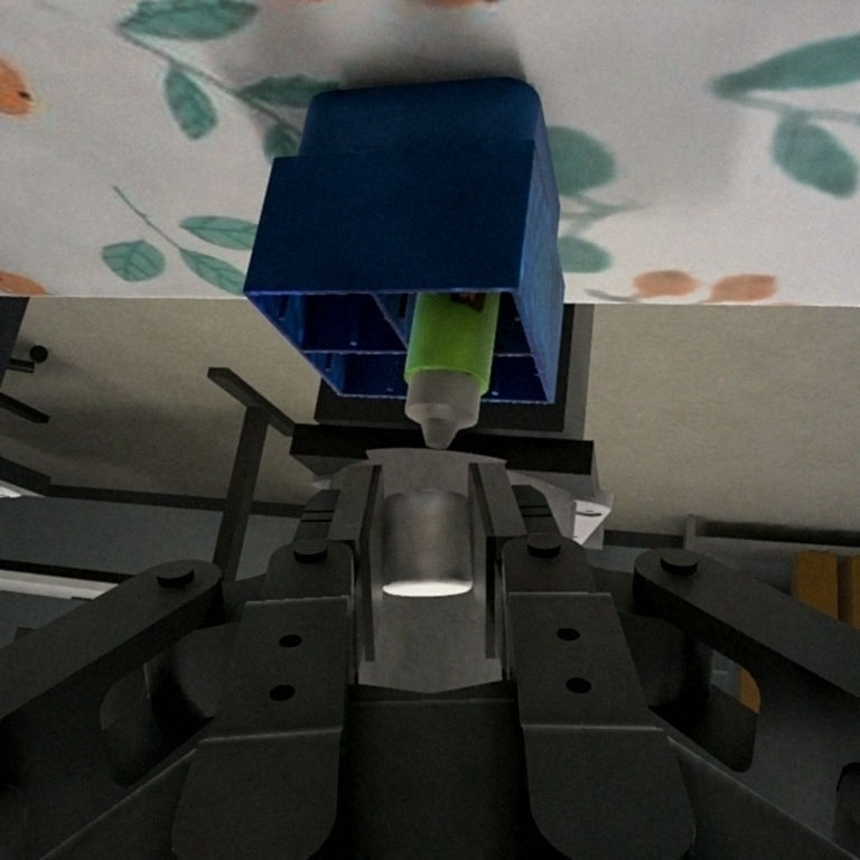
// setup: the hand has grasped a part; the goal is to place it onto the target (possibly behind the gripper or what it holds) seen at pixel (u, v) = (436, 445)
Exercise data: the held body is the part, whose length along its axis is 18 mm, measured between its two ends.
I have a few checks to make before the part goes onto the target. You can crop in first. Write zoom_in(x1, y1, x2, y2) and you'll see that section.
zoom_in(290, 400, 510, 620)
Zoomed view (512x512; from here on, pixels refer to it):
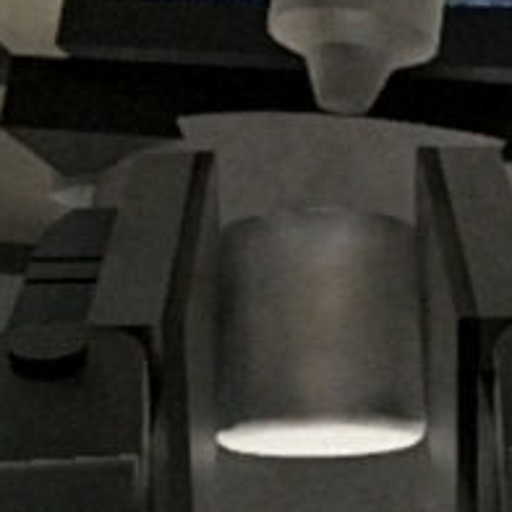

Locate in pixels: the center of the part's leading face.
[316, 233]

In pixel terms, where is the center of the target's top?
[342, 106]

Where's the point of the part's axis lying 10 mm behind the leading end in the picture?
[318, 346]

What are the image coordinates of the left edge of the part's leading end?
[214, 234]

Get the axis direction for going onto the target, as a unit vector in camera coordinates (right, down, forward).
[0.14, -0.94, 0.30]

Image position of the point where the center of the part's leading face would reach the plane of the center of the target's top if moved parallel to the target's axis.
[333, 117]

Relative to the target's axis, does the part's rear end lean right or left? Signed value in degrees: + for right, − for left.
9

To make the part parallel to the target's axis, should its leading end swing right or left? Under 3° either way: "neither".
right

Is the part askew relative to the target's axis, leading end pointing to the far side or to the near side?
far side

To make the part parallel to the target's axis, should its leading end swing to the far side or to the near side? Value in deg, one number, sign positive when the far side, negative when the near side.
-2

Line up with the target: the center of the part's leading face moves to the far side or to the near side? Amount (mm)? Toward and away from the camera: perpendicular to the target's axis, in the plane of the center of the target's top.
3.9 mm to the near side

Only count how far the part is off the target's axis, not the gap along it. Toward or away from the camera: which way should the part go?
Toward the camera
